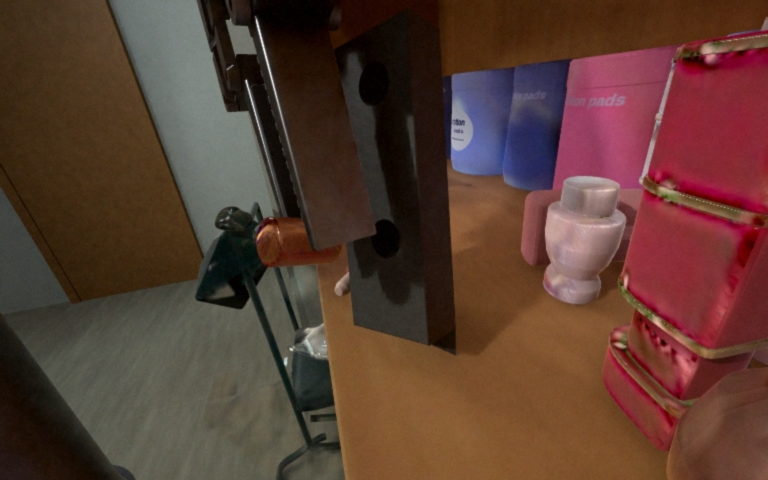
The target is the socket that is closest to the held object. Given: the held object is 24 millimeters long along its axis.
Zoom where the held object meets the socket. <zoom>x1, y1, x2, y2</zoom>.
<zoom>200, 100, 400, 300</zoom>
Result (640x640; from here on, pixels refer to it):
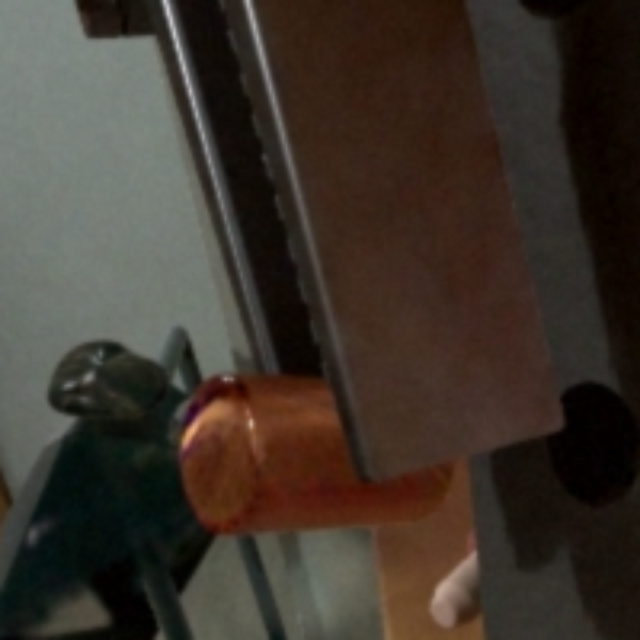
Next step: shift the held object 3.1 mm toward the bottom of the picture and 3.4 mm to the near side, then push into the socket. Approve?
No. Swing the held object's rear end 8° toward the bottom of the picture, pivoting on its leading end. Then make that move, and guide it straight in.
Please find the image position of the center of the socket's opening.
[592, 445]
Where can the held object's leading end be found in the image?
[416, 453]
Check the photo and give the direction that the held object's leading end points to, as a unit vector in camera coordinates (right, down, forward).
[0.67, 0.00, 0.74]
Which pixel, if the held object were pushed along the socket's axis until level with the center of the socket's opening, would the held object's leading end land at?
[568, 425]
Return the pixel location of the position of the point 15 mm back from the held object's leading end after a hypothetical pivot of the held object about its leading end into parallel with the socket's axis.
[303, 473]
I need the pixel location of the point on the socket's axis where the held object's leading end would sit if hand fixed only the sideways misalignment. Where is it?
[440, 476]
